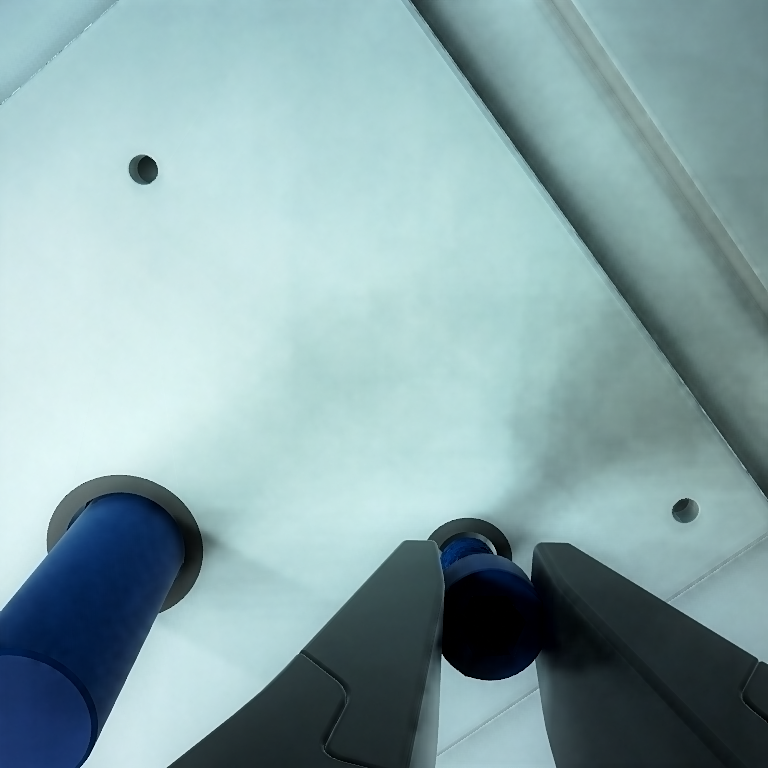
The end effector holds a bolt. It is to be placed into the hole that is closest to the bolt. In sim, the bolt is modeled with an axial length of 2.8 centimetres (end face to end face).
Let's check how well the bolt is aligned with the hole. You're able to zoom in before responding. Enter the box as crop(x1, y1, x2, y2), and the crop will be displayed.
crop(360, 480, 630, 750)
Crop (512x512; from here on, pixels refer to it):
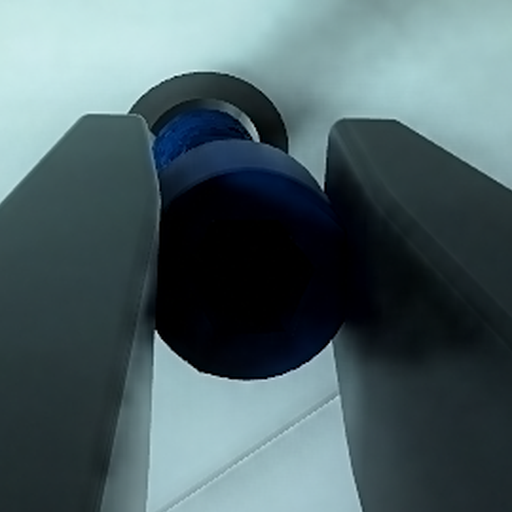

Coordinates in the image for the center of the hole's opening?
[202, 152]

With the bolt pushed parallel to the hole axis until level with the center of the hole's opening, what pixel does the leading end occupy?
[200, 150]

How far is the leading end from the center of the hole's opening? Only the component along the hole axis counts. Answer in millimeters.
2 mm

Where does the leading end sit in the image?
[203, 160]

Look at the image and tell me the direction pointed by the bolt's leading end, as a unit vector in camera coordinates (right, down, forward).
[0.00, -0.04, 1.00]

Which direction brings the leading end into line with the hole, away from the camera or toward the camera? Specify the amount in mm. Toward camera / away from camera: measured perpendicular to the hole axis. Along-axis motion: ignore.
0 mm

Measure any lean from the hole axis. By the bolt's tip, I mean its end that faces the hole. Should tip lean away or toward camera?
toward

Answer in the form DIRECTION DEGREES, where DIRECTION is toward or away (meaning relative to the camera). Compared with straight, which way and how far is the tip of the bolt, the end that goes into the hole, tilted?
away 12

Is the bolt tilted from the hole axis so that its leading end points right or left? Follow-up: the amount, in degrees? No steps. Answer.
left, 2°

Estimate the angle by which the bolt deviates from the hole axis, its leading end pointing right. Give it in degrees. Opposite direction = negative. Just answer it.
-2

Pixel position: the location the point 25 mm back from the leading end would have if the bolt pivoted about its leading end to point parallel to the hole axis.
[242, 344]
